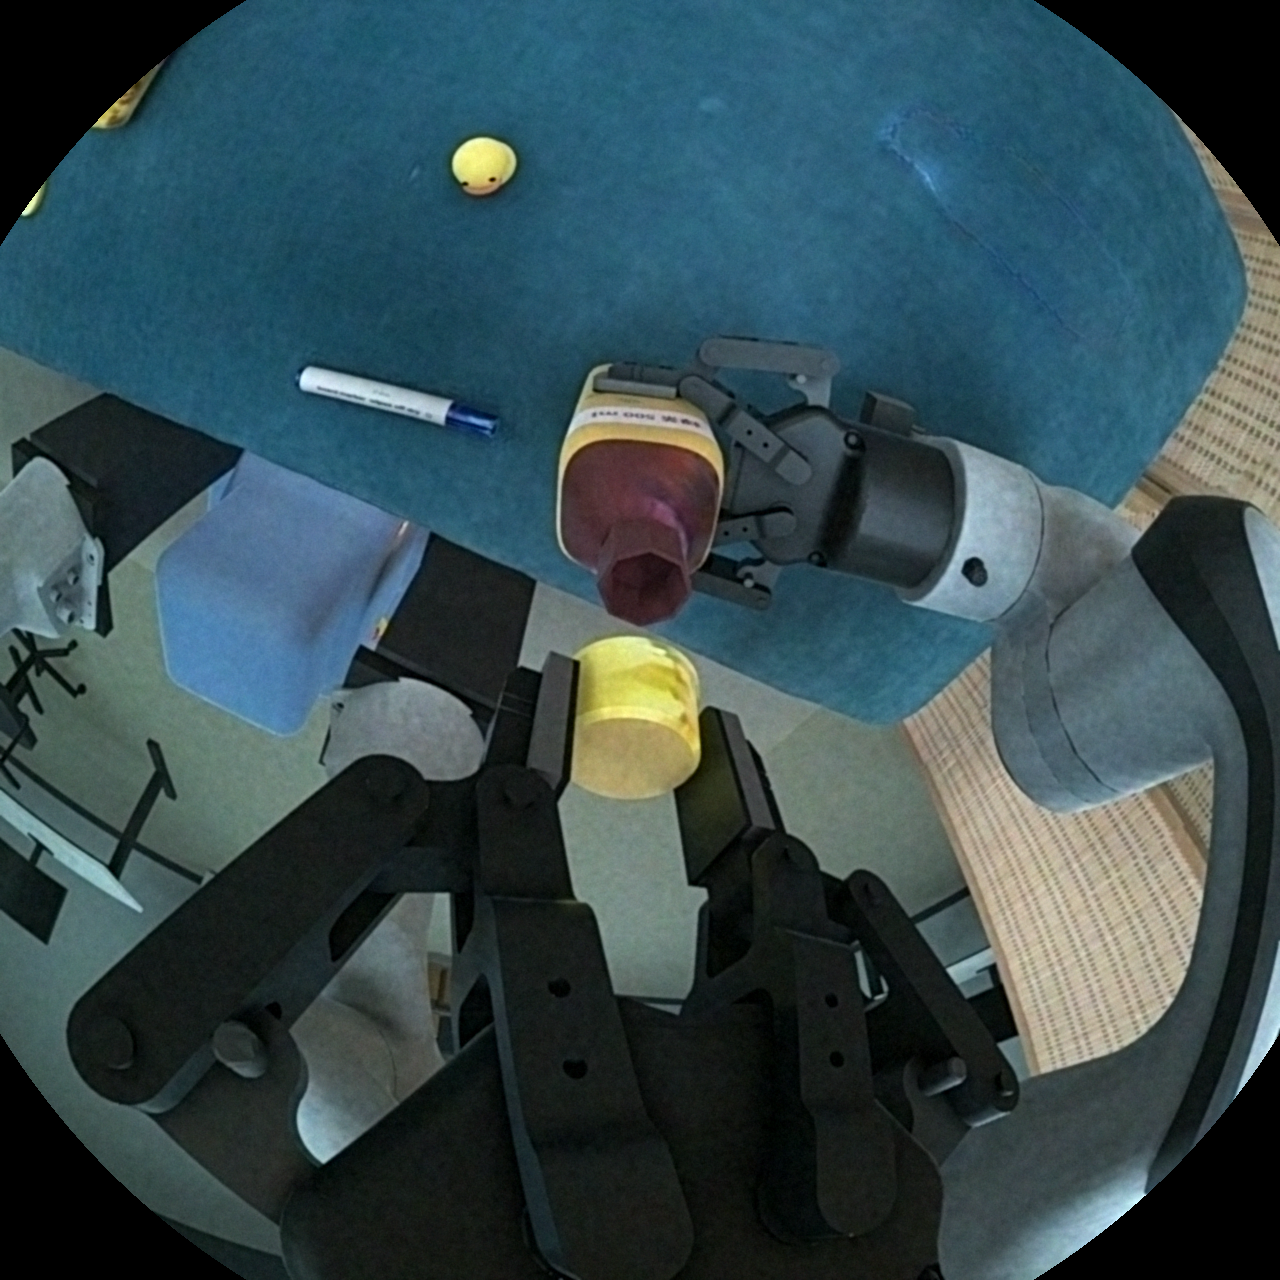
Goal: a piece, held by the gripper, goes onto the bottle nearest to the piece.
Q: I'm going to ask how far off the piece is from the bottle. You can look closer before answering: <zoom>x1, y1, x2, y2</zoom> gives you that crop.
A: <zoom>450, 460, 780, 790</zoom>
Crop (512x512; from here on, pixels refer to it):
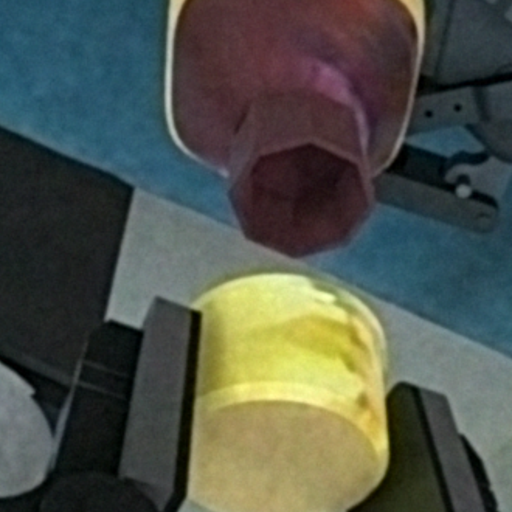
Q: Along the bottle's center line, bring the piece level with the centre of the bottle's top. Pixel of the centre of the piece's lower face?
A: [276, 223]
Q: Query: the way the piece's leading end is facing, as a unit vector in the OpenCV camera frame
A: [0.00, -0.61, 0.79]
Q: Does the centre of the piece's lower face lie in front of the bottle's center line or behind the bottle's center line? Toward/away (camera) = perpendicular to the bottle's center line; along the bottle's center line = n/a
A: Behind
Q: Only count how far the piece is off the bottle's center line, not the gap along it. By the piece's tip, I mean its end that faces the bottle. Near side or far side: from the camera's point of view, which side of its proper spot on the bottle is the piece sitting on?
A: Far side
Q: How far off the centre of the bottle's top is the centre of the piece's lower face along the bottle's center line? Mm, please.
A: 34.9 mm
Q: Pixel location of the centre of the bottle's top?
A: [302, 201]
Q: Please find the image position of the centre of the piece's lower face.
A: [279, 355]
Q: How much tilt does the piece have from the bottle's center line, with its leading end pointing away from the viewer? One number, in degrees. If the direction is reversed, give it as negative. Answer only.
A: 2
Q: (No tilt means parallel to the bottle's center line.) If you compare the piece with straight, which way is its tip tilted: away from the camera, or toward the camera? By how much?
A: Away from the camera, 2 degrees
